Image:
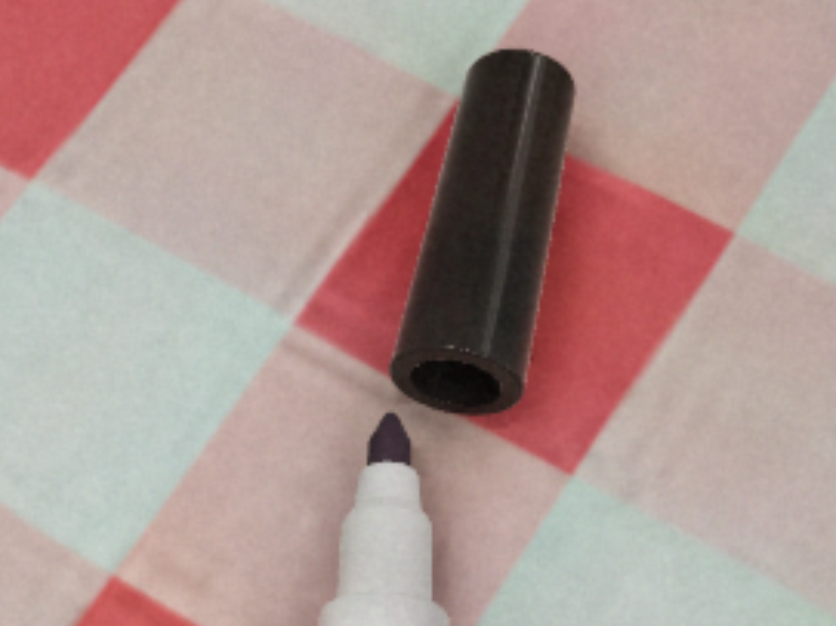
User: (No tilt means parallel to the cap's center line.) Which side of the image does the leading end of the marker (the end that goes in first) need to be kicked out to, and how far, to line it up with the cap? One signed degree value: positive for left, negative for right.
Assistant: -10°
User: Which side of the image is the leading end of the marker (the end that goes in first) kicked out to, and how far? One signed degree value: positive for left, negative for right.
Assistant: 10°
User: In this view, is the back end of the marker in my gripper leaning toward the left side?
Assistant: No
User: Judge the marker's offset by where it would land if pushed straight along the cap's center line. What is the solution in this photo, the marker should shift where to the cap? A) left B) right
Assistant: B
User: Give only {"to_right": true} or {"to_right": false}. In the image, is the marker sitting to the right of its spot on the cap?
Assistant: {"to_right": false}
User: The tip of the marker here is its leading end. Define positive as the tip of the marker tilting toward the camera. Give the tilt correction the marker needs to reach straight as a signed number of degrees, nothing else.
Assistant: 3
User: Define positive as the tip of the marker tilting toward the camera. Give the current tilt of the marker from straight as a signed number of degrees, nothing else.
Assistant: -3
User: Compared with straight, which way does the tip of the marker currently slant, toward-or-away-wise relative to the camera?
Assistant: Away from the camera
